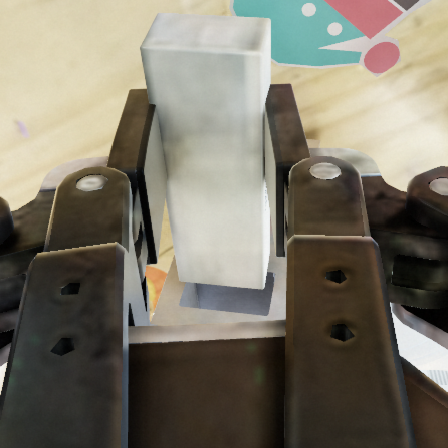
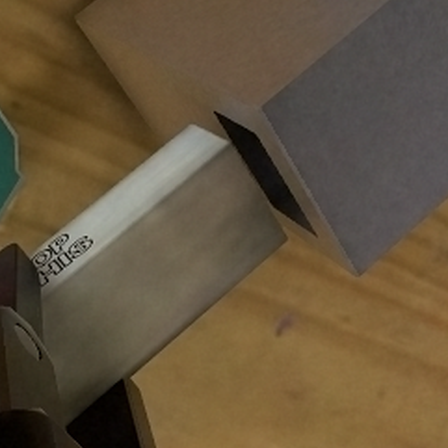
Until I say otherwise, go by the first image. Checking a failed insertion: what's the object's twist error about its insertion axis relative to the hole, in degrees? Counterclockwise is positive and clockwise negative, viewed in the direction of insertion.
2°
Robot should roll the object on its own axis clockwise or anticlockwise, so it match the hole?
clockwise
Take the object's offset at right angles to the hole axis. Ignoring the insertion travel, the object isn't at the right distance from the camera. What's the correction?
Bring it closer to the camera.
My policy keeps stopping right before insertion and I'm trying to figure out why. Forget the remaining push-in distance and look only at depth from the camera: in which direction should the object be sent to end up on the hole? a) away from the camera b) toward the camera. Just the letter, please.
b
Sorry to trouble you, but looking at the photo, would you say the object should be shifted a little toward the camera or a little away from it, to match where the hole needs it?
toward
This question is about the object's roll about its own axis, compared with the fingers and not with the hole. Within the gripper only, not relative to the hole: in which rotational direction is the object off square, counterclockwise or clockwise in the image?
Clockwise
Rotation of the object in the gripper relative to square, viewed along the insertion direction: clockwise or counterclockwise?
Clockwise
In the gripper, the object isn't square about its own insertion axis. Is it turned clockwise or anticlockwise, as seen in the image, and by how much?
clockwise, 11°
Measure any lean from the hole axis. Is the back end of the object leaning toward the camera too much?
Yes
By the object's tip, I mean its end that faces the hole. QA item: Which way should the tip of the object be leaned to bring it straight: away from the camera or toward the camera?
The tip should be leaned 2° toward the camera.
